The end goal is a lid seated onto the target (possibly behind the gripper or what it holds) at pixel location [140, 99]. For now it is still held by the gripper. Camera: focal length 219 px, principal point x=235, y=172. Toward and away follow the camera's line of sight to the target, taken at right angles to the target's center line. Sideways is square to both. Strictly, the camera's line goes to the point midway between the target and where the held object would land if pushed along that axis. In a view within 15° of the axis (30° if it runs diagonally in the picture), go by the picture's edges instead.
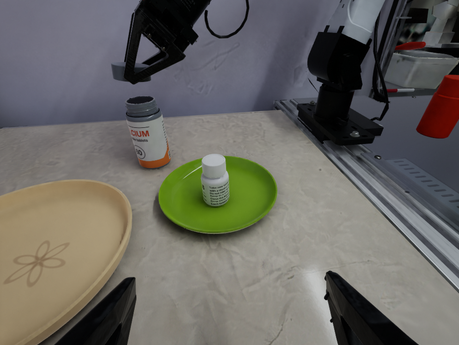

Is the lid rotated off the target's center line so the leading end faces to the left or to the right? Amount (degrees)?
left, 8°
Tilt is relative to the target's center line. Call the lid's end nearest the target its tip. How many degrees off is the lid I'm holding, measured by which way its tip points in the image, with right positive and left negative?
-8°
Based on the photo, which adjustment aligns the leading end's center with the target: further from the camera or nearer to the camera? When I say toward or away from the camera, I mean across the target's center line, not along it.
nearer
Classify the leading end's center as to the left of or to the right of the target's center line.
left
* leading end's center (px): x=132, y=78
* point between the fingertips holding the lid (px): x=127, y=77
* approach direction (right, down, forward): [0.01, 0.82, 0.57]
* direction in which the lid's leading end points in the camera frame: [-0.11, 0.85, 0.52]
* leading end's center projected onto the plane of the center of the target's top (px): x=137, y=96
